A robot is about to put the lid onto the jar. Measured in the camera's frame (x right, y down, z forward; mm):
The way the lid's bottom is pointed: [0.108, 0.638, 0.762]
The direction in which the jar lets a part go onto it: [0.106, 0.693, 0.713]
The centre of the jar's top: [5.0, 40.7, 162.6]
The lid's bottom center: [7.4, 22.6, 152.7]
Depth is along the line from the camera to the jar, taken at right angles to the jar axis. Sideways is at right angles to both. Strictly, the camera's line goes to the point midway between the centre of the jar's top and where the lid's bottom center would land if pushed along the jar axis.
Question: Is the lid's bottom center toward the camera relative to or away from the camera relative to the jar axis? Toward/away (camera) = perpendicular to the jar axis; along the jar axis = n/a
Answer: Away

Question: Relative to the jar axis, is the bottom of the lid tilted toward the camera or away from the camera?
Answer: Away

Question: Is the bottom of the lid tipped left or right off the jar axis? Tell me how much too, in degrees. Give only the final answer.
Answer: 0 degrees

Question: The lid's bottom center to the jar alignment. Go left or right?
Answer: Left
